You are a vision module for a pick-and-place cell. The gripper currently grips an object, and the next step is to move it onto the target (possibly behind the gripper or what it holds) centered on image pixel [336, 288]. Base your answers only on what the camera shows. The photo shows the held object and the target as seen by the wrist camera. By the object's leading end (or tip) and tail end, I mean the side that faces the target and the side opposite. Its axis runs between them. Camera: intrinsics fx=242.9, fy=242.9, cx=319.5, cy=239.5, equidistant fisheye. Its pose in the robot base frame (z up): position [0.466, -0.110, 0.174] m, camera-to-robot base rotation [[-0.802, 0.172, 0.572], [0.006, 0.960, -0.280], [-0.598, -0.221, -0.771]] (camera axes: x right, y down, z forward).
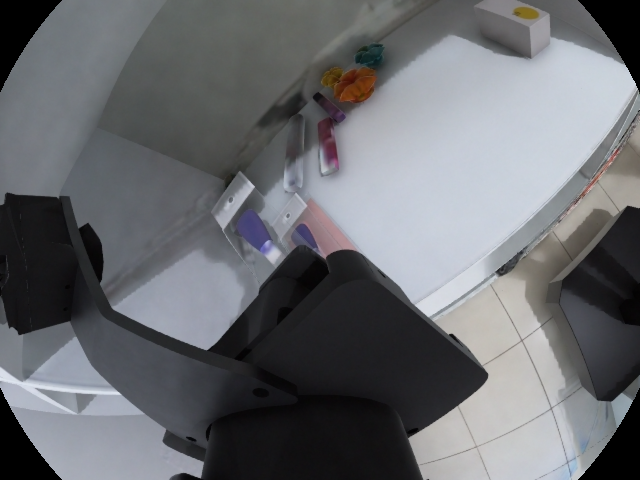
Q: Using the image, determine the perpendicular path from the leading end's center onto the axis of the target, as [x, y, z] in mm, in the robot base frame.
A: [-8.0, 6.9, 0.0]
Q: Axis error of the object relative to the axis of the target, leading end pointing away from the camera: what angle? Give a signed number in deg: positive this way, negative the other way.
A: +15
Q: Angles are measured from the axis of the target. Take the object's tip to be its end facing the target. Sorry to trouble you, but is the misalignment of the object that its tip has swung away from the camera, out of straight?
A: Yes
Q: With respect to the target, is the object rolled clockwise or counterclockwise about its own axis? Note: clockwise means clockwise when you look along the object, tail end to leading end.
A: counterclockwise
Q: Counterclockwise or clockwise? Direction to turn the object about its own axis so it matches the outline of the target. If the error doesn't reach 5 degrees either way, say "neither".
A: neither
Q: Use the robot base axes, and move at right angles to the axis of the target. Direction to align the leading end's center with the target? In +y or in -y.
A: +y
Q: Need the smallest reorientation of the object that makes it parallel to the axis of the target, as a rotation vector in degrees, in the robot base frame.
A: [8, 14, 0]
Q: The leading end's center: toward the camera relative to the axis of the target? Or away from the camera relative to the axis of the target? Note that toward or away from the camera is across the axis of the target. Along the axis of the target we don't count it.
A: away
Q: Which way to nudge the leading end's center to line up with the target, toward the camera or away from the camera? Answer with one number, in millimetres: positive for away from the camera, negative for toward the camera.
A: -9
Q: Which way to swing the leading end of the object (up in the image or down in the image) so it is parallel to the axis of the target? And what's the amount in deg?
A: 6 degrees down
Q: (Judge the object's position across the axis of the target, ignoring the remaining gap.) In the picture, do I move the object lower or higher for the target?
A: Move it lower in the picture.
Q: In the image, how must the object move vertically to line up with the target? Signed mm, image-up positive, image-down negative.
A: -5 mm
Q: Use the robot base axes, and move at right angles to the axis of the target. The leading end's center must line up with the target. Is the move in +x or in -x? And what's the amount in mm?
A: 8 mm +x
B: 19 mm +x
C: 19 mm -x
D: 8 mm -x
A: D
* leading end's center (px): (294, 274)
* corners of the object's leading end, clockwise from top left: (240, 171), (425, 360), (371, 402), (212, 212)
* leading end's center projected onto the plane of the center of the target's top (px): (327, 279)
